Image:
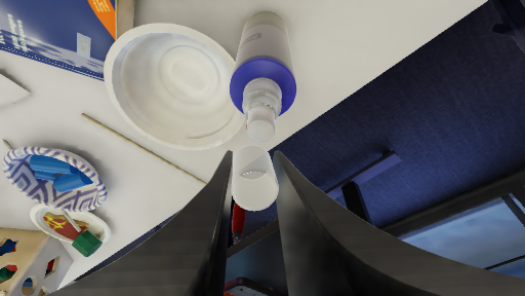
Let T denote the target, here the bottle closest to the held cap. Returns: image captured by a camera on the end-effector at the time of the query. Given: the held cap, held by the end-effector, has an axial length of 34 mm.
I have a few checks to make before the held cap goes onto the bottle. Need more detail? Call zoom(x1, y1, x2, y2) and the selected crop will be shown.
zoom(160, 80, 340, 260)
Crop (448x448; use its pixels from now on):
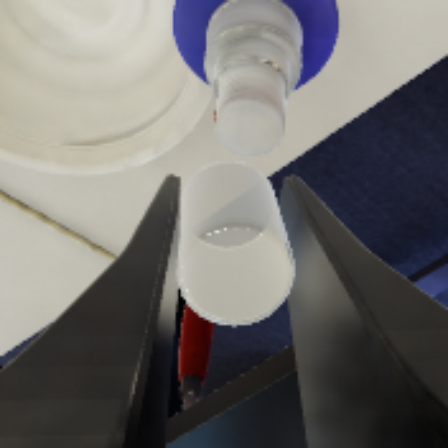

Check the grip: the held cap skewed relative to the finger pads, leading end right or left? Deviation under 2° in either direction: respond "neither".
neither

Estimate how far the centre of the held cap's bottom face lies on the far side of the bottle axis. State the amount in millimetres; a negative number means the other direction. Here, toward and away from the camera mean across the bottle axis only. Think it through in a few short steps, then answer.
Leading end at [228, 206], bottle at [249, 130]
Gap along the axis ≈ 18.1 mm
Pushed straight on, it lands at [231, 156]
Its miss has a component of 26.8 px farther from the camera
Scale that way ≈ 3.19 px/mm
Offset = 26.8 / 3.19 = 8.4 mm
So: 8.4

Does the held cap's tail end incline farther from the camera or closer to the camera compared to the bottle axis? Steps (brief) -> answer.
Leading end at [228, 206]
30 mm back along its center line: [235, 266]
If it were straight, that would be at [220, 312]
The difference has a component of 37.3 px closer to the camera
At about 3.36 px/mm, that's 37.3 / 3.36 = 11.1 mm
Its tail end leans asin(11.1 / 30) = 22° that way, so its leading end points farther from the camera
So: Closer

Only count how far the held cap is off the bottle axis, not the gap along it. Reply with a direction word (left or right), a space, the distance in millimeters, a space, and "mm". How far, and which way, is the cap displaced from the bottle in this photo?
left 4.1 mm
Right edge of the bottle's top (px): [285, 132]
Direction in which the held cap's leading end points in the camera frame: [-0.08, -0.32, 0.94]
